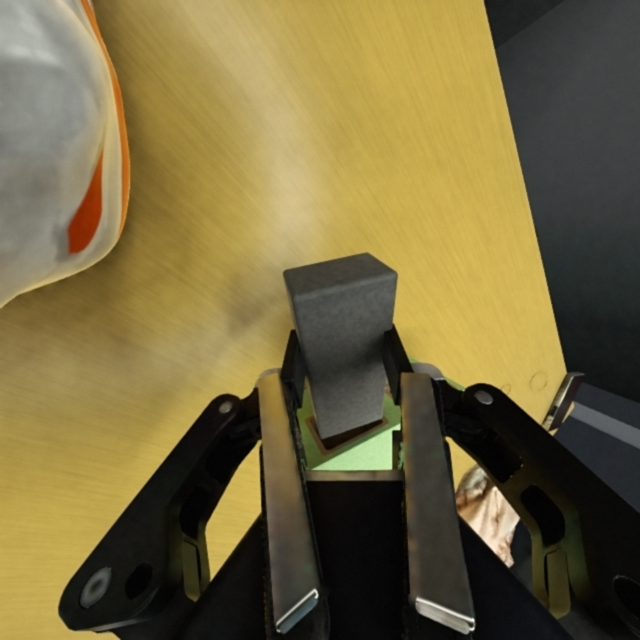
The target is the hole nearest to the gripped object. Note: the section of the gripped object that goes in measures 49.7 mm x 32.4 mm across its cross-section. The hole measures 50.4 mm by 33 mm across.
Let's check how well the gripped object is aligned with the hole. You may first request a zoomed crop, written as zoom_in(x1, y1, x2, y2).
zoom_in(200, 200, 540, 540)
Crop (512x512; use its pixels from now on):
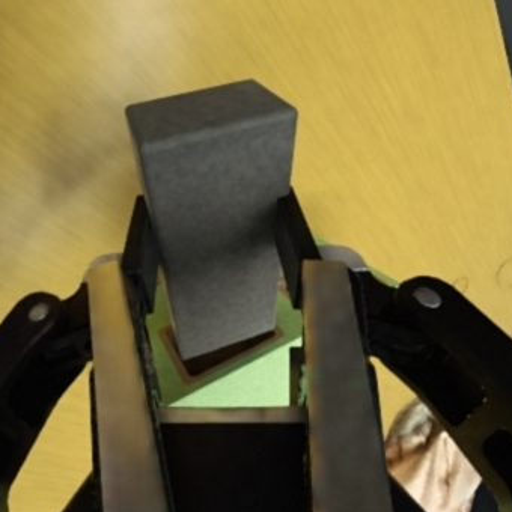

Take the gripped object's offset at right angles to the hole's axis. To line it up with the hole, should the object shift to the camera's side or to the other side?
the camera's side

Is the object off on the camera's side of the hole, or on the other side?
the other side

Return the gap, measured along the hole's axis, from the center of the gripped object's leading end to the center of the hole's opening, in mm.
8

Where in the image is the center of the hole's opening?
[219, 332]

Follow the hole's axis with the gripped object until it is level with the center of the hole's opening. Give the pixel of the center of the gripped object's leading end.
[220, 328]

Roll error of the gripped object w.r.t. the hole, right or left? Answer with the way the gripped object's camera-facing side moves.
left

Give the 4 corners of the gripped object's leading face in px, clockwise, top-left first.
[167, 306], [249, 281], [275, 330], [182, 362]

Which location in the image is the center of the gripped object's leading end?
[219, 318]

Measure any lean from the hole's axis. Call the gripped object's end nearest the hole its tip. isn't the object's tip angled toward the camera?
no

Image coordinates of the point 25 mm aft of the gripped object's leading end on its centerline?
[216, 289]

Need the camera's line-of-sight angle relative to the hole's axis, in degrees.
44.2

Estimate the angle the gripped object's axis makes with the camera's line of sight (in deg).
31.5

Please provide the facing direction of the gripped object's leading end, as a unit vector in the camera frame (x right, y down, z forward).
[0.11, 0.80, 0.58]

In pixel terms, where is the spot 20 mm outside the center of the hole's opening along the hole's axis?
[216, 303]
